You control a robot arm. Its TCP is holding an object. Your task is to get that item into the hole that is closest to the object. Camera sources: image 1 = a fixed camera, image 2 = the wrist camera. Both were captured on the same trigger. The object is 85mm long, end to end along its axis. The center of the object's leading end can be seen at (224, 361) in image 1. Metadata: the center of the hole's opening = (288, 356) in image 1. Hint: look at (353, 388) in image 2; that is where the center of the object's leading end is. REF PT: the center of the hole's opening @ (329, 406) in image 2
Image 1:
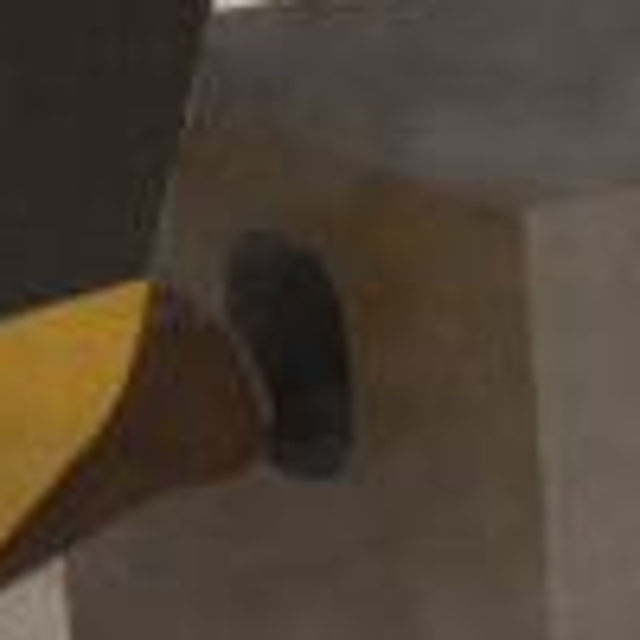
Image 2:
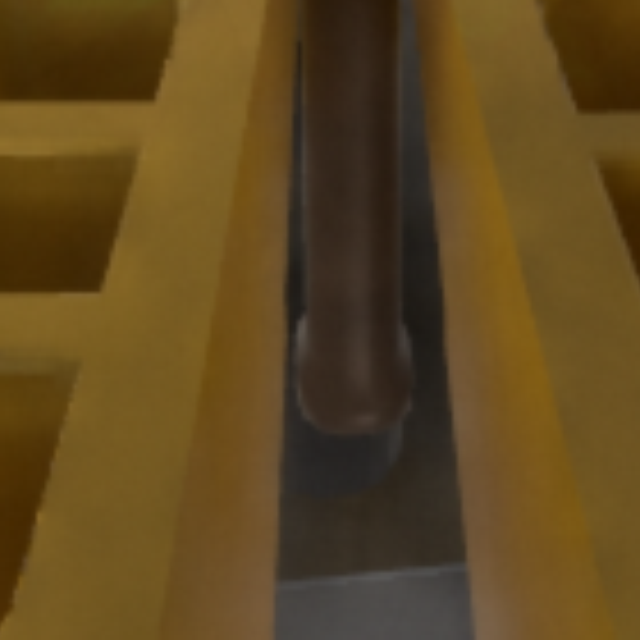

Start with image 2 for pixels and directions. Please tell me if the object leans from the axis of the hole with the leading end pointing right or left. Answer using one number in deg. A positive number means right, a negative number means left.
-2

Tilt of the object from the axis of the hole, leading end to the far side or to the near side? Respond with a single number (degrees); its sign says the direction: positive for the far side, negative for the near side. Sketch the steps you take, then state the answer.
Leading end at (353, 388)
20 mm back along its center line: (351, 144)
If it were straight, that would be at (346, 239)
The difference has a component of 103.5 px to the far side
At about 16.04 px/mm, that's 103.5 / 16.04 = 6.5 mm
Its back end leans asin(6.5 / 20) = 19° that way, so its leading end points to the near side
Answer: -19

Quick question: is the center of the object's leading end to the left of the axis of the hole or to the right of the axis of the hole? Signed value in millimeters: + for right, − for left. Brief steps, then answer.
Leading end at (353, 388), hole at (329, 406)
Gap along the axis ≈ 1.9 mm
Pushed straight in, it lands at (354, 401)
Its miss has a component of 25.4 px right
Scale that way ≈ 13.89 px/mm
Offset = 25.4 / 13.89 = 1.8 mm
Answer: 1.8
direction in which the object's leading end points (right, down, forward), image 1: [0.82, -0.48, 0.32]
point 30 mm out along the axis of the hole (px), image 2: (313, 175)
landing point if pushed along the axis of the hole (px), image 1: (266, 352)
